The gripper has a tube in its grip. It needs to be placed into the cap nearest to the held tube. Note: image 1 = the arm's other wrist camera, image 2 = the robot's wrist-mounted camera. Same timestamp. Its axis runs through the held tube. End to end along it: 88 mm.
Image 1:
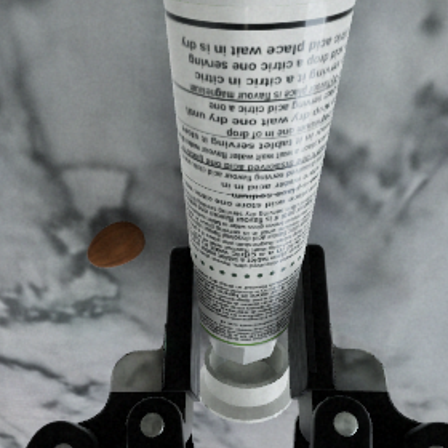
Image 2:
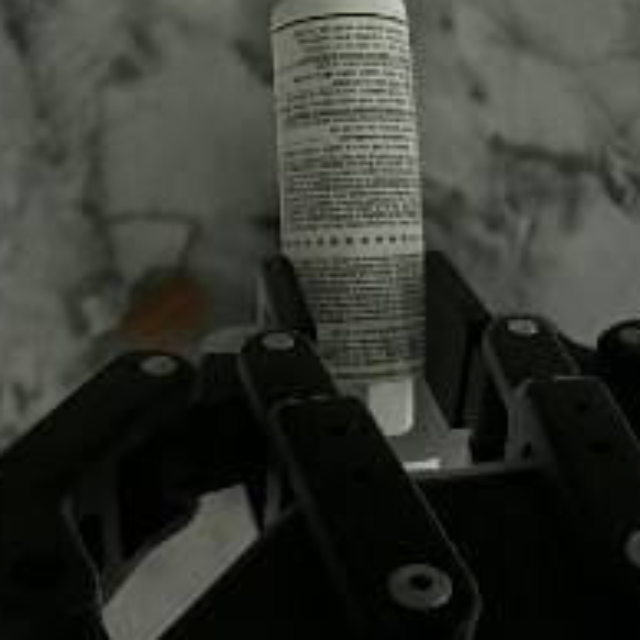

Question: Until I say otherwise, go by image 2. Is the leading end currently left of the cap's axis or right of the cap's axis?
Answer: Left
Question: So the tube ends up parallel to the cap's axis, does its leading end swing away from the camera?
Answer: No
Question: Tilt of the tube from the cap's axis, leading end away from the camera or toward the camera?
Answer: Away
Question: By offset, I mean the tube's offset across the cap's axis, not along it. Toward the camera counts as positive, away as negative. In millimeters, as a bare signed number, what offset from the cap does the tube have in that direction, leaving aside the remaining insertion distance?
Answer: -2.2
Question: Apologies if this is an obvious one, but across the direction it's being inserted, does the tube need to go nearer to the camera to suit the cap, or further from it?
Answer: nearer
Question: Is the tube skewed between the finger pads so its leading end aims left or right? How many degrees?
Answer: 1° right
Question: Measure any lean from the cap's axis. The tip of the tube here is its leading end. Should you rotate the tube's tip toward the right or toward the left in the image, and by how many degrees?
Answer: Toward the right, 3°
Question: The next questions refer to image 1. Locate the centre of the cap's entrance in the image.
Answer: (246,357)
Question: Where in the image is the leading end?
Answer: (242,334)
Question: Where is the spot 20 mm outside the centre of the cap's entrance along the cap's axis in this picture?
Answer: (247,308)
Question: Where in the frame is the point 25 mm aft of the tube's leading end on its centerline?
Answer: (245,279)
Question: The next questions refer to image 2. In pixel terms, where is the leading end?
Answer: (357,427)
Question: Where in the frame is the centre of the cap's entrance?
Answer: (367,464)
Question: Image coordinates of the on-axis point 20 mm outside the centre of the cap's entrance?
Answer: (361,367)
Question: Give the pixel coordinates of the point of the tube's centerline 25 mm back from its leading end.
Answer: (355,308)
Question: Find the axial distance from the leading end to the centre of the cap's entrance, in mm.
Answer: 7.7
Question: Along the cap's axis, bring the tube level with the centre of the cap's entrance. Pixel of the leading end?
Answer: (359,464)
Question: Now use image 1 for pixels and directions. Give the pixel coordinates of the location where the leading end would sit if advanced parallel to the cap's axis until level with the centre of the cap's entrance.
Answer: (242,352)
